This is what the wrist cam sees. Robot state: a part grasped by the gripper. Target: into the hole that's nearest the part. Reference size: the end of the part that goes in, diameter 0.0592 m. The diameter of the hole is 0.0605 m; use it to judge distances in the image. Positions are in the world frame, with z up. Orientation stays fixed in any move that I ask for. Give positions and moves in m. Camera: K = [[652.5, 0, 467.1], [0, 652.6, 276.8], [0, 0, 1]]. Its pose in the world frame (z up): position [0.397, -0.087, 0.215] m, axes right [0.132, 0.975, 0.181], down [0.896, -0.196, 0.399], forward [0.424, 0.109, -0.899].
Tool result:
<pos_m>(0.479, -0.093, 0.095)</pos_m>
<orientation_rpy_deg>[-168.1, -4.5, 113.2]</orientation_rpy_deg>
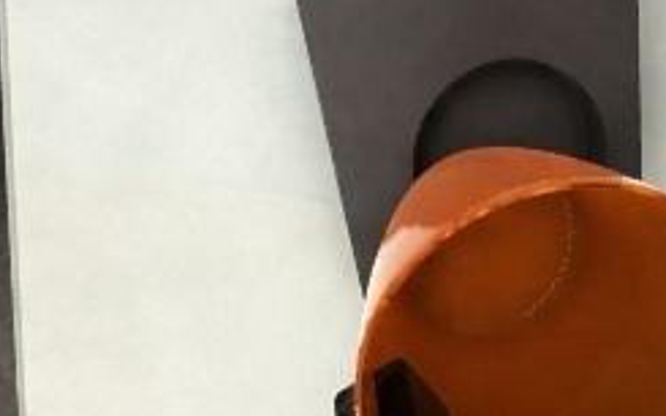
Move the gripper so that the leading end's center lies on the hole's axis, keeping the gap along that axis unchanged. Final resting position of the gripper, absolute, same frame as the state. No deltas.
(0.464, -0.079, 0.095)
